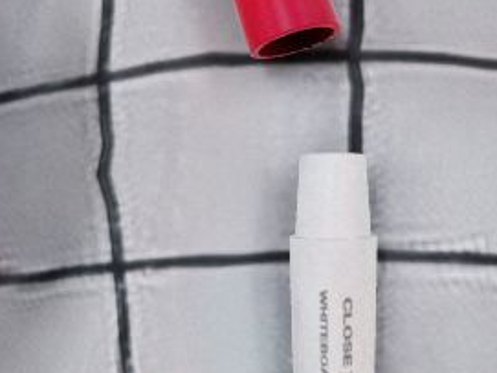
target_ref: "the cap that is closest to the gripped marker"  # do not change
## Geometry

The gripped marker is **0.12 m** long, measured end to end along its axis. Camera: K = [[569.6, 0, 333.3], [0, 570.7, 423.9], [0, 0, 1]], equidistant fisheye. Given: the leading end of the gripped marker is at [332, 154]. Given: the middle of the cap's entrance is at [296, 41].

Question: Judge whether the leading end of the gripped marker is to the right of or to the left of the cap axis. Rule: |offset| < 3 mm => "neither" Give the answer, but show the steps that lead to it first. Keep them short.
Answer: Leading end at [332, 154], cap at [296, 41]
Gap along the axis ≈ 21.1 mm
Pushed straight in, it lands at [295, 41]
Its miss has a component of 0.8 px to the left
Scale that way ≈ 5.99 px/mm
Offset = 0.8 / 5.99 = 0.1 mm
Answer: neither
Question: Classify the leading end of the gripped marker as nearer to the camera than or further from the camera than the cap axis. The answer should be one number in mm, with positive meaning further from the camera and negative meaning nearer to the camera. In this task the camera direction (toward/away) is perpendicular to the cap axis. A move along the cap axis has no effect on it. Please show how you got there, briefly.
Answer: Leading end at [332, 154], cap at [296, 41]
Gap along the axis ≈ 21.1 mm
Pushed straight in, it lands at [295, 41]
Its miss has a component of 0.5 px nearer to the camera
Scale that way ≈ 1.4 px/mm
Offset = 0.5 / 1.4 = 0.4 mm
Answer: -0.4
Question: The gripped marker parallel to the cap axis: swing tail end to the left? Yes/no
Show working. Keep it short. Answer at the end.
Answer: Leading end at [332, 154]
30 mm back along its center line: [333, 324]
If it were straight, that would be at [382, 317]
The difference has a component of 49.1 px to the left
At about 5.6 px/mm, that's 49.1 / 5.6 = 8.8 mm
Its tail end leans asin(8.8 / 30) = 17° that way, so its leading end points to the right
Answer: no
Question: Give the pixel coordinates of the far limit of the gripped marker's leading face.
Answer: [333, 155]
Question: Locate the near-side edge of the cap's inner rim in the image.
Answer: [292, 32]
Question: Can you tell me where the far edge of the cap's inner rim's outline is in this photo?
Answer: [298, 50]
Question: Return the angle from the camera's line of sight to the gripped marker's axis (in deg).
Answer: 87 degrees
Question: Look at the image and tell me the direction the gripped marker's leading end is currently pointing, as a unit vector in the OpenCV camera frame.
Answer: [0.00, -0.91, -0.41]
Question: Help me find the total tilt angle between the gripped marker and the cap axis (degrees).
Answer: 17 degrees
